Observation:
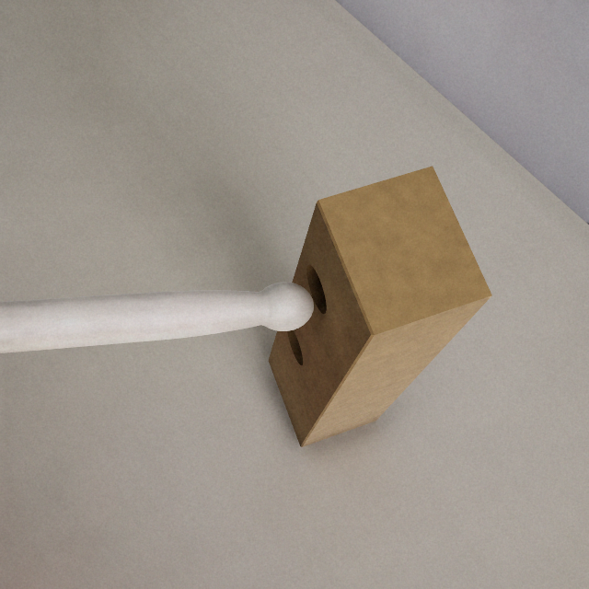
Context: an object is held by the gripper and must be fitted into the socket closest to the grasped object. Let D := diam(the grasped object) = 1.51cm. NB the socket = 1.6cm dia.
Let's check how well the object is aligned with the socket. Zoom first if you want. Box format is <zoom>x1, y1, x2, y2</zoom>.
<zoom>150, 240, 370, 460</zoom>
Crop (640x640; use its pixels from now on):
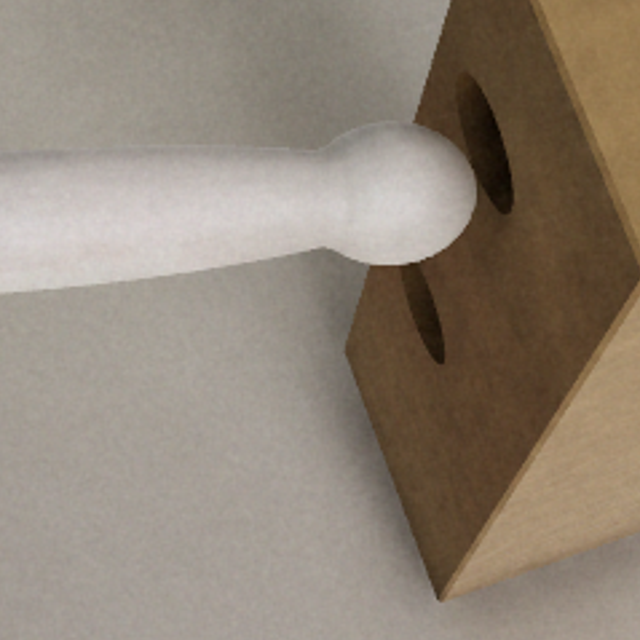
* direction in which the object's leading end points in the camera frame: [0.94, -0.06, 0.34]
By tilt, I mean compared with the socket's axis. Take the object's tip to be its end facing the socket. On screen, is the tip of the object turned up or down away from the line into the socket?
down
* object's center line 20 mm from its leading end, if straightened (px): (296, 244)
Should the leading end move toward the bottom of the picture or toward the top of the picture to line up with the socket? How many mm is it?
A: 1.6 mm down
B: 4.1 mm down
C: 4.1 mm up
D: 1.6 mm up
C
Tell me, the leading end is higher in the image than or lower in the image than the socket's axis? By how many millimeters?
lower, 4.1 mm
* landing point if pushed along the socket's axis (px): (488, 182)
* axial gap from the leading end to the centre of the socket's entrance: 1.8 mm
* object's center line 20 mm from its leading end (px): (293, 200)
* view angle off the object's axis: 69°
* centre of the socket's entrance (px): (484, 142)
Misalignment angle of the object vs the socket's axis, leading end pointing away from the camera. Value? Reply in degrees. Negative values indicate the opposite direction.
+8
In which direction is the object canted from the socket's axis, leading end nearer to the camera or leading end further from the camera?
further
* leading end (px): (472, 187)
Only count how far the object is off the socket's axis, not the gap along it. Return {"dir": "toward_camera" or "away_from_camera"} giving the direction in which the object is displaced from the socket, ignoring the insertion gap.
{"dir": "away_from_camera"}
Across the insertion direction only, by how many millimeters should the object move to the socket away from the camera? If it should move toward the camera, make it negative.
-3.4 mm
